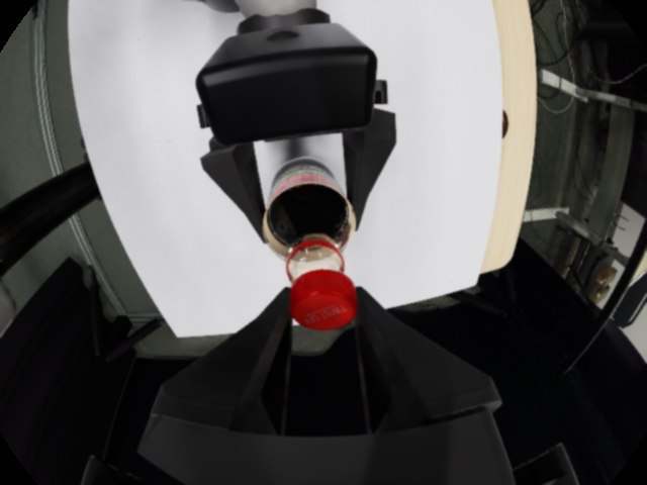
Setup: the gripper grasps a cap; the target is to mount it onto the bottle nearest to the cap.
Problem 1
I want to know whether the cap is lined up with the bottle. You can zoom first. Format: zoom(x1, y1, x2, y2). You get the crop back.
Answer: zoom(270, 240, 380, 350)
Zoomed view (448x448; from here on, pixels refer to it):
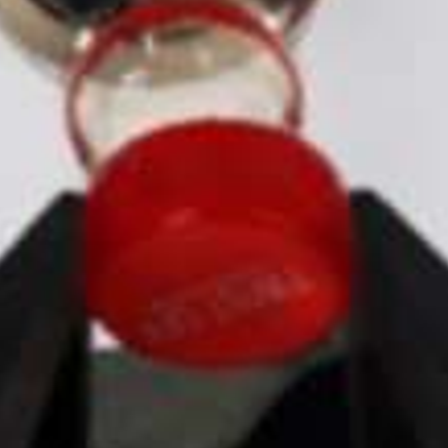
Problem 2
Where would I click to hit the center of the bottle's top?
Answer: (194, 176)
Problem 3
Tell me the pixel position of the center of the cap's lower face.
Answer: (216, 211)
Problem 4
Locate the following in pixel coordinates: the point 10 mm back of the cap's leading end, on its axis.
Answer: (218, 282)
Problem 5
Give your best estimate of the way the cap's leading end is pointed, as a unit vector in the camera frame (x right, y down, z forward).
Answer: [-0.02, -0.61, 0.79]
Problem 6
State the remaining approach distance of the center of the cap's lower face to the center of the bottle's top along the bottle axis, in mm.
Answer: 6.6 mm
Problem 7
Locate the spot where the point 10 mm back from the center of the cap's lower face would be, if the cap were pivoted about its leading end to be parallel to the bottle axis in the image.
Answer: (227, 273)
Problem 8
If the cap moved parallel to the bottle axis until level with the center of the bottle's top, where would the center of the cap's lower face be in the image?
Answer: (210, 174)
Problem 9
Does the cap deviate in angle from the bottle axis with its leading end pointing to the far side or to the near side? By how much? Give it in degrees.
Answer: 7° to the near side
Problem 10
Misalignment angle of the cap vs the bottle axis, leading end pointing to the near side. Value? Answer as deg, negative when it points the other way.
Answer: 7
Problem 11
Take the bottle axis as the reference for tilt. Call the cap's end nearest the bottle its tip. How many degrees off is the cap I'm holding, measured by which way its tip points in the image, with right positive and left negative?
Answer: 6°
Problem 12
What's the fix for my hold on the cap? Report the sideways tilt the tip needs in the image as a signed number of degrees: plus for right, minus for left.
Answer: -6°
